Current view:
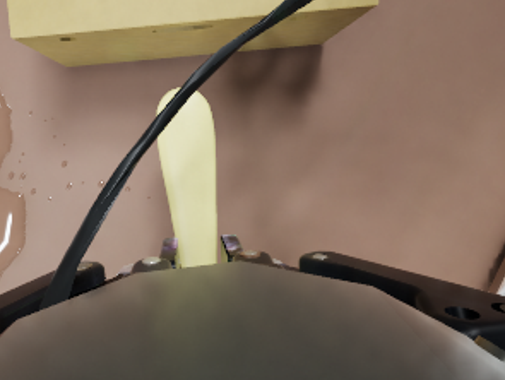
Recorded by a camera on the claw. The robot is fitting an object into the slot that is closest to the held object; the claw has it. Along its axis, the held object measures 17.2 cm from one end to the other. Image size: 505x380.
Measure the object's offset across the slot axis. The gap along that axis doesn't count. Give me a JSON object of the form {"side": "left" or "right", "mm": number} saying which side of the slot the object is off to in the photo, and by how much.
{"side": "left", "mm": 2.8}
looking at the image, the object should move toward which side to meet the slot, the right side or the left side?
the right side
